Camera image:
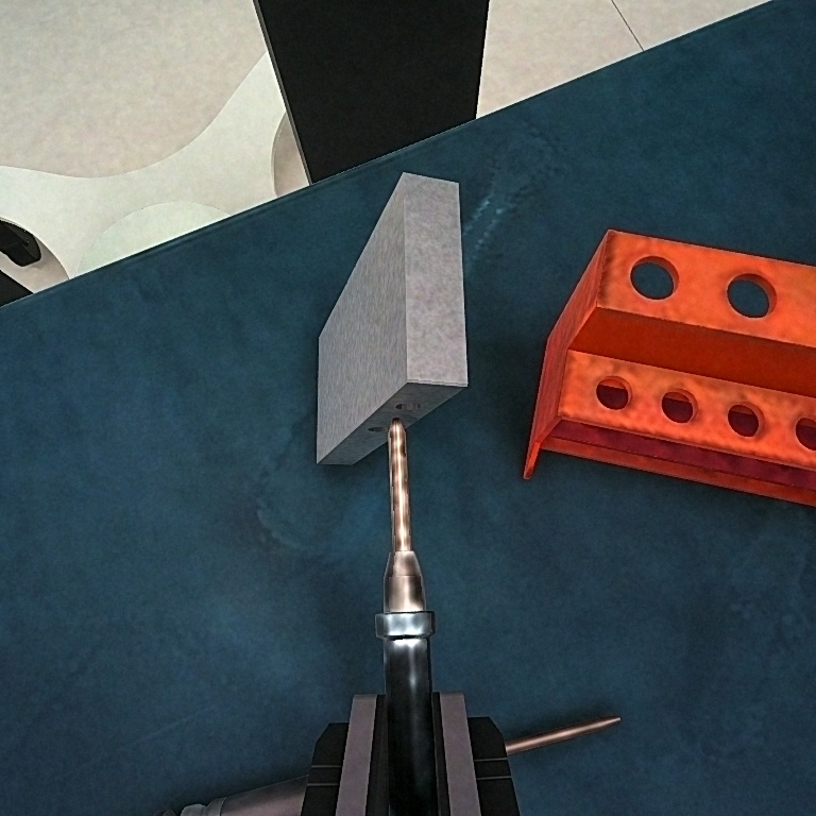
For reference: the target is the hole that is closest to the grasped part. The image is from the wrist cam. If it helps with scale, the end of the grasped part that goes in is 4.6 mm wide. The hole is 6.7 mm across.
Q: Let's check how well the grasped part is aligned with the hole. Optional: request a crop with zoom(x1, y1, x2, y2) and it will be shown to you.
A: zoom(300, 340, 470, 510)
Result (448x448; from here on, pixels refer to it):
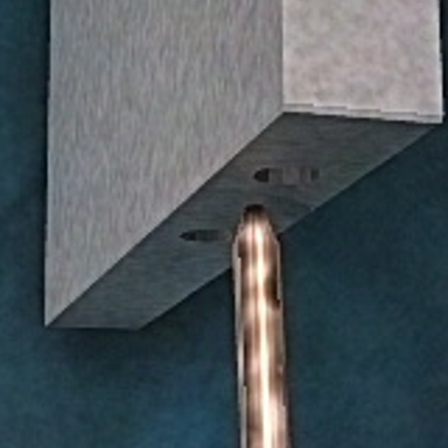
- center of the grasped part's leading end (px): [254, 208]
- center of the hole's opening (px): [287, 175]
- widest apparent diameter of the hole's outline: 68 px
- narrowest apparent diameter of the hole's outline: 18 px
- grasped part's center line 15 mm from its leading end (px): [261, 356]
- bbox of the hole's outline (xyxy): [253, 166, 321, 184]
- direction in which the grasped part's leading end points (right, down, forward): [-0.05, -0.94, 0.34]
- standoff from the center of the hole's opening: 0.17 cm
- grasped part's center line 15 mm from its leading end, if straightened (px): [256, 359]
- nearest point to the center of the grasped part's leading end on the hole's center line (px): [287, 192]
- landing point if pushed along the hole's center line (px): [254, 191]

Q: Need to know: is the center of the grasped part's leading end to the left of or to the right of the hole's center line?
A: left

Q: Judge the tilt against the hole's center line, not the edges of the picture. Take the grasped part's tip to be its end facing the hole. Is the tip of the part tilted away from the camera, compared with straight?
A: Yes

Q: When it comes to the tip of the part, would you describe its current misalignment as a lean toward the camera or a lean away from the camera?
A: Away

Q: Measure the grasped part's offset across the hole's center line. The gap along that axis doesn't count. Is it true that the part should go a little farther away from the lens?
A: No

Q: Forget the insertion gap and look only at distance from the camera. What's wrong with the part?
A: Too far from the camera.
